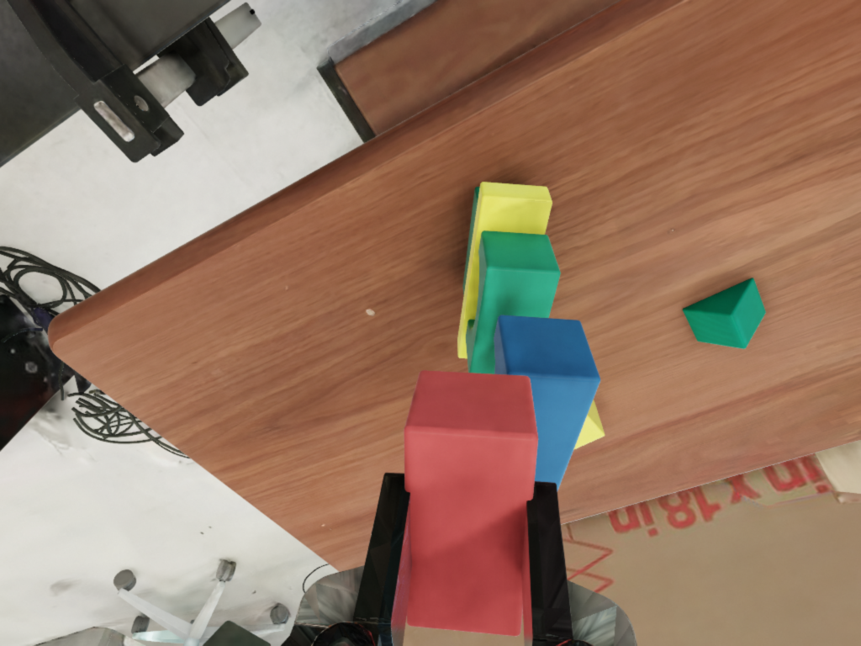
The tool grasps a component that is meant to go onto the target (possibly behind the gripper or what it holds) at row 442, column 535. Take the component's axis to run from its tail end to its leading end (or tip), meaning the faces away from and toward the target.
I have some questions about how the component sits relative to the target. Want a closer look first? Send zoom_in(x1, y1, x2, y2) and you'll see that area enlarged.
zoom_in(320, 110, 790, 580)
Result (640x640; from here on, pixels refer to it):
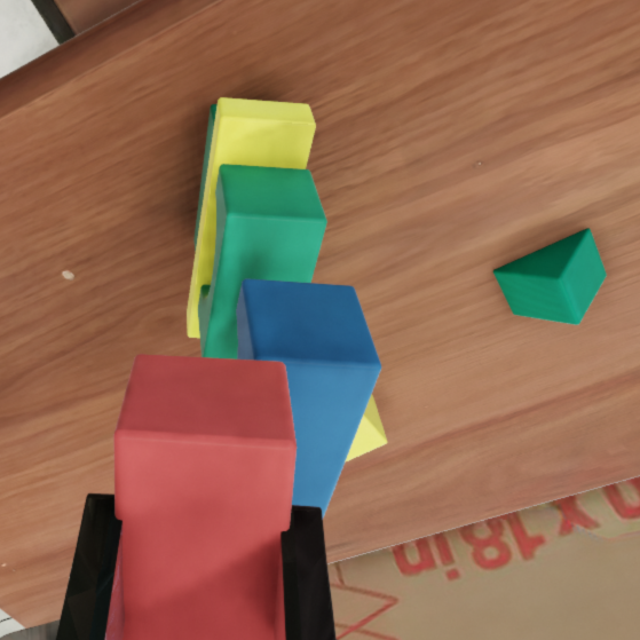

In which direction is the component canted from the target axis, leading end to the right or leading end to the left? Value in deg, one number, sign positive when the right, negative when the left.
3

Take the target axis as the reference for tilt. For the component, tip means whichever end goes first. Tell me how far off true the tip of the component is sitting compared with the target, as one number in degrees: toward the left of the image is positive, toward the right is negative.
-3°

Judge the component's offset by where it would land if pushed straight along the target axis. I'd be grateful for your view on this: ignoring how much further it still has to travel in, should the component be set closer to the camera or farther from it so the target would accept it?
farther

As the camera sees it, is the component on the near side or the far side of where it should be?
the near side

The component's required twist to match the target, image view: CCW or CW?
CW

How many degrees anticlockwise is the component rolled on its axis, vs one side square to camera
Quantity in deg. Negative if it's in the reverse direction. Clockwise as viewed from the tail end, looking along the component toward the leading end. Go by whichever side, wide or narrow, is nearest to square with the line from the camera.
1

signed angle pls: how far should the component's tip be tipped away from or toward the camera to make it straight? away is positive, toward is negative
-18°

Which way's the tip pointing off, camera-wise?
Away from the camera.

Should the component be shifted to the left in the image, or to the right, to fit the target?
It should be shifted to the right.

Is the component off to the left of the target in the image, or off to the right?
It's off to the left.

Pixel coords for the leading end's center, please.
(204, 484)

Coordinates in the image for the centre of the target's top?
(292, 451)

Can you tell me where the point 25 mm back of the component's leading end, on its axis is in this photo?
(199, 568)

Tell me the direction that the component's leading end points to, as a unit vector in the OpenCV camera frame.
[0.11, -0.37, 0.92]

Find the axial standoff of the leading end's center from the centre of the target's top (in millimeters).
20.9 mm

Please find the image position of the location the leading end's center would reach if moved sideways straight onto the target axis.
(306, 526)

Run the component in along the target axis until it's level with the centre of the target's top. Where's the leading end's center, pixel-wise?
(199, 409)
